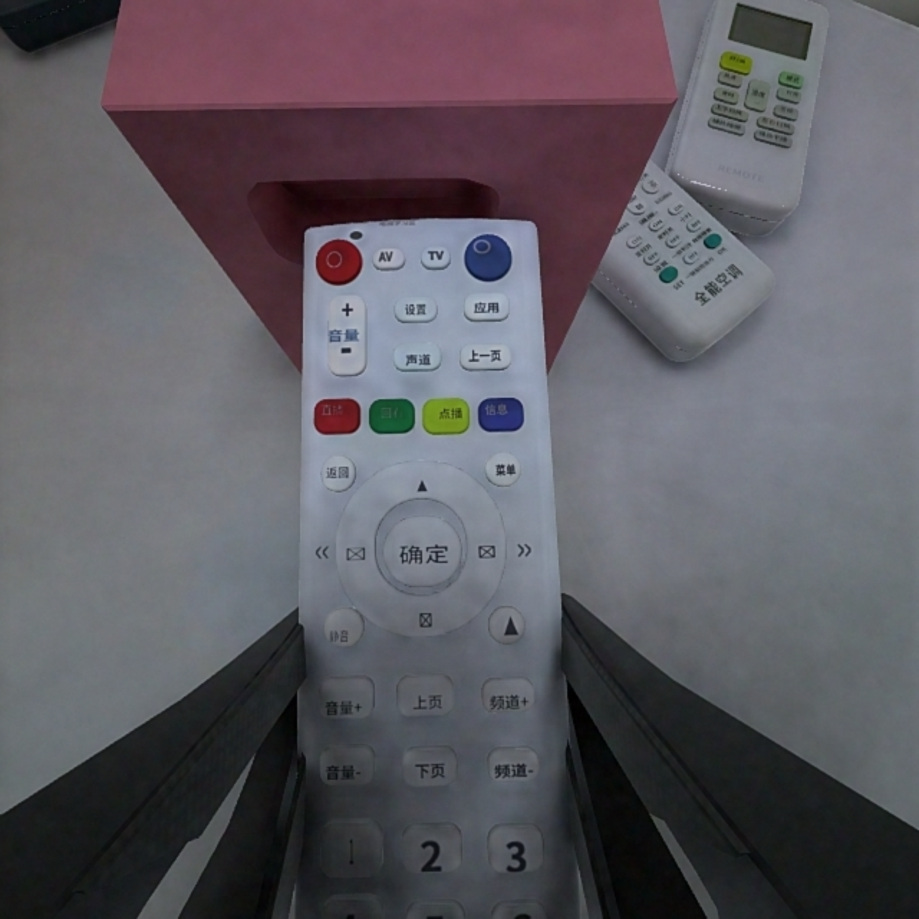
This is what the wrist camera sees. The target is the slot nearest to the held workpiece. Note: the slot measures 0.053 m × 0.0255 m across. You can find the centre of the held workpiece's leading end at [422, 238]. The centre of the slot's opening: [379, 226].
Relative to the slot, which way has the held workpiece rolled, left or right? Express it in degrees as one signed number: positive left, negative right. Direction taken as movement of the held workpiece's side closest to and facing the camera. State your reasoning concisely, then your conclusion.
Across its leading end, its midline runs from [316, 242] to [528, 234]
Matched to the slot, that would run from [315, 240] to [527, 236]
So it's rolled about 1° left
Answer: +1

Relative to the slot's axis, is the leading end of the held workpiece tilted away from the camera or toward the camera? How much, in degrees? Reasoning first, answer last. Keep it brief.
Leading end at [422, 238]
50 mm back along its center line: [427, 458]
If it were straight, that would be at [426, 452]
The difference has a component of 7.1 px away from the camera
At about 1.29 px/mm, that's 7.1 / 1.29 = 5.5 mm
Its back end leans asin(5.5 / 50) = 6° that way, so its leading end points toward the camera
Answer: toward, 6 deg

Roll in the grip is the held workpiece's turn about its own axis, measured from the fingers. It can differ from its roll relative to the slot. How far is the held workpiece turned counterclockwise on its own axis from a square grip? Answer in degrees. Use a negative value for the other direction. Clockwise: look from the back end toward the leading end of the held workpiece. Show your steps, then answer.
Across its leading end, its midline runs from [316, 242] to [528, 234]
Square in the fingers, that would run from [315, 239] to [527, 237]
So it's rolled about 2° counterclockwise
Answer: +2

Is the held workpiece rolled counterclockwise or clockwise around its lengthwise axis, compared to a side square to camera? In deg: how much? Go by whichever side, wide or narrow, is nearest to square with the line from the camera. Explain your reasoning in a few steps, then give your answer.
Across its leading end, its midline runs from [316, 242] to [528, 234]
Square to the camera, that would run from [314, 237] to [526, 239]
So it's rolled about 4° counterclockwise
Answer: counterclockwise, 4 deg

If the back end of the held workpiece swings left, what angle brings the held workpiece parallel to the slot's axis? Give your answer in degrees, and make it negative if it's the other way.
+1

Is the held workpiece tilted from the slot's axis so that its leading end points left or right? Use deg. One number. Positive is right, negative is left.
-1

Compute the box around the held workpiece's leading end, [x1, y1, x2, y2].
[308, 212, 530, 260]

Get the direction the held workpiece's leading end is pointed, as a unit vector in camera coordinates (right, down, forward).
[-0.03, -0.99, 0.14]

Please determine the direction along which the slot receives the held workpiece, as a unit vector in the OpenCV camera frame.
[-0.04, -0.97, 0.25]

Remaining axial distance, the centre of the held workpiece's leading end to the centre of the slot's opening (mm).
3.1 mm

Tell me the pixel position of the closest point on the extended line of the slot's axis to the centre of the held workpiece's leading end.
[379, 238]

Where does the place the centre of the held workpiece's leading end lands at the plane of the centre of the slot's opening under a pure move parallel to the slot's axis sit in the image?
[422, 226]
